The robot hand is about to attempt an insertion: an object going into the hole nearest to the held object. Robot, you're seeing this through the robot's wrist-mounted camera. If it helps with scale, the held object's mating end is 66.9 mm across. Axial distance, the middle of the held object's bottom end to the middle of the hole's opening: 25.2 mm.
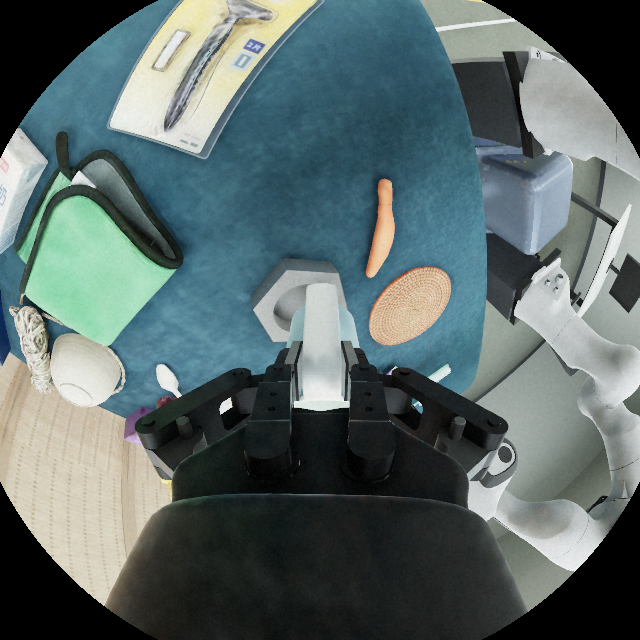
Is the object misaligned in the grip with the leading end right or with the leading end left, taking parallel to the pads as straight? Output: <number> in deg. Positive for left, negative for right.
0
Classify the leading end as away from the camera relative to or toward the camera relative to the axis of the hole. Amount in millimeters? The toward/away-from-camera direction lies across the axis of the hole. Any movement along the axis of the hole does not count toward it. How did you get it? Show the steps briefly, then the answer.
Leading end at (322, 322), hole at (303, 310)
Gap along the axis ≈ 25.2 mm
Pushed straight in, it lands at (315, 307)
Its miss has a component of 2.7 px away from the camera
Scale that way ≈ 0.67 px/mm
Offset = 2.7 / 0.67 = 4.0 mm
Answer: Away, 4.0 mm
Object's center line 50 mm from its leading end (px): (322, 363)
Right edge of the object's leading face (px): (352, 317)
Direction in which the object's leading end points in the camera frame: [0.01, -0.73, 0.68]
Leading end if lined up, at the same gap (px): (310, 325)
